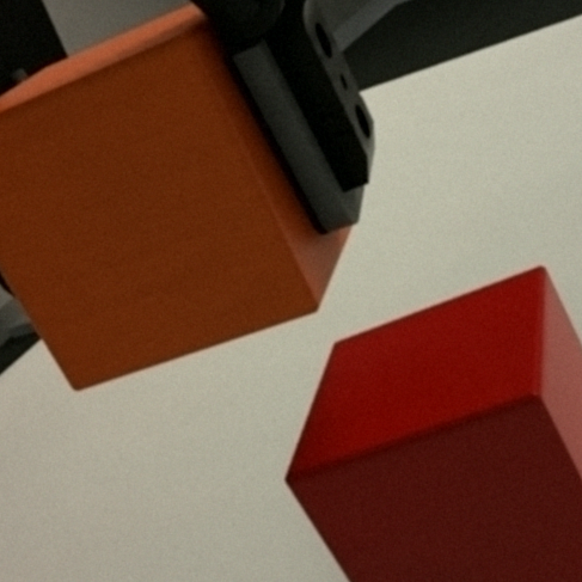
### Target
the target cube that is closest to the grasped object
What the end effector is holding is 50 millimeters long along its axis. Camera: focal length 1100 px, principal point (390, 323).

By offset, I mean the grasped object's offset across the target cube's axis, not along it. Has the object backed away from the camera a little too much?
Yes
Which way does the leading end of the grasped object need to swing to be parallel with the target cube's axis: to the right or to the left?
Right
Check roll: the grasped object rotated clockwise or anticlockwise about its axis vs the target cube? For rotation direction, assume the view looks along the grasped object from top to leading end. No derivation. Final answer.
Anticlockwise
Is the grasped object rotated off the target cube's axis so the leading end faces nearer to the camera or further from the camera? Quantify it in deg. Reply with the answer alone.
0°
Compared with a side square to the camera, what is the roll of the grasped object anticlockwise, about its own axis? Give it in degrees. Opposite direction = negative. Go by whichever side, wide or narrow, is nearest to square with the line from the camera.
-25
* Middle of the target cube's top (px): (420, 363)
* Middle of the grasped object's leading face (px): (228, 294)
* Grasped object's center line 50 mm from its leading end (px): (102, 54)
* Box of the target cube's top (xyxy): [280, 261, 544, 479]
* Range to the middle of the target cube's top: 21.1 cm
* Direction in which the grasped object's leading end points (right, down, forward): [0.39, 0.84, 0.38]
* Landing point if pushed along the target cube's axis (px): (294, 401)
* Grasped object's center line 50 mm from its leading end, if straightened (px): (86, 62)
